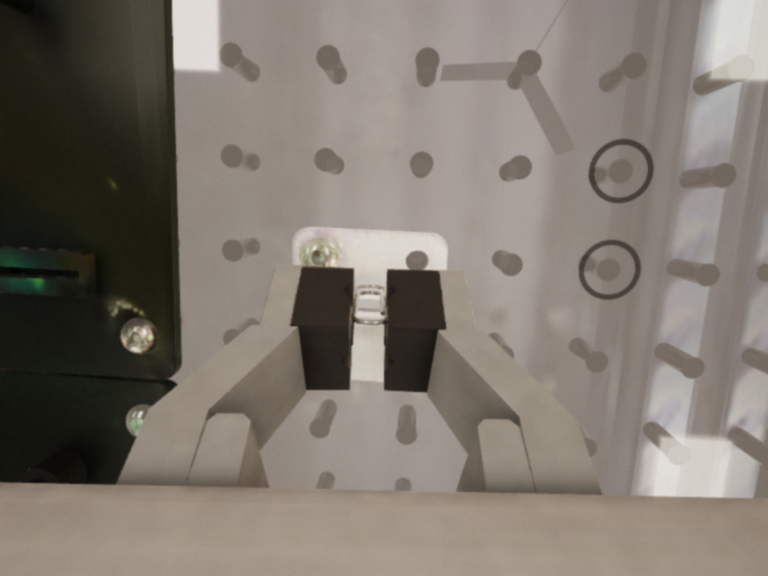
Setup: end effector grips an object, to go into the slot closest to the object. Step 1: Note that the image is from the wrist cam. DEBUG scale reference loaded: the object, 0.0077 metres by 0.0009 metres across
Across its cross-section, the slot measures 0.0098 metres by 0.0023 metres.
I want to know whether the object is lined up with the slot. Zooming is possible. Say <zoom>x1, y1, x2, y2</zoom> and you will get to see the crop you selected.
<zoom>300, 240, 410, 350</zoom>
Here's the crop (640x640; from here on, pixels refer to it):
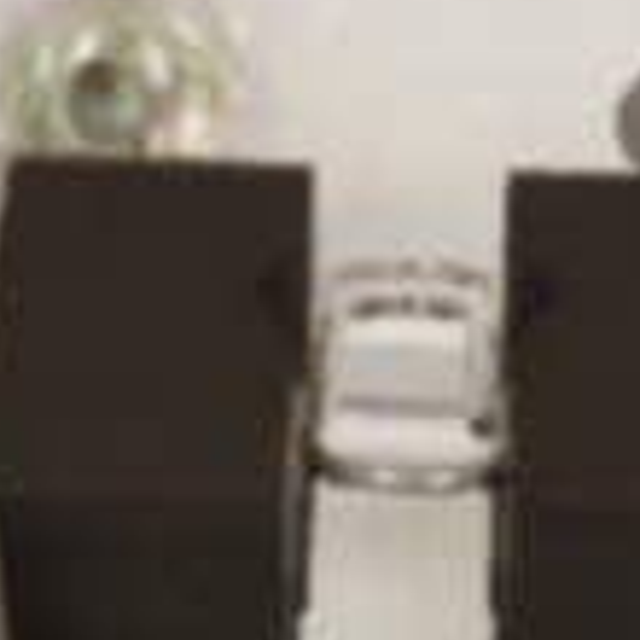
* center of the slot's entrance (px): [369, 422]
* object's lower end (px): [409, 268]
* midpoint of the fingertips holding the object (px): [409, 278]
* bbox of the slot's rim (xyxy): [255, 389, 484, 454]
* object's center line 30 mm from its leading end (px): [399, 444]
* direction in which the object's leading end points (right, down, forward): [-0.02, -0.18, 0.98]

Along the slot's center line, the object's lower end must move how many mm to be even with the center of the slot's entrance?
Hard to tell from nearly end-on: about 0 to 11 mm. A look from the side would help.
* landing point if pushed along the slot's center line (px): [416, 256]

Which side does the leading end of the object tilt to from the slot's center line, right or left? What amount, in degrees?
left, 5°

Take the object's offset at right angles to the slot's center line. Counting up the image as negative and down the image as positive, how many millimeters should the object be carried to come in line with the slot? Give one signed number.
+7.2 mm

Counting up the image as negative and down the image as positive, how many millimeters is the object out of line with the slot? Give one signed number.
-7.2 mm

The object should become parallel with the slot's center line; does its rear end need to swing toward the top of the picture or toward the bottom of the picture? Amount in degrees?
up, 1°
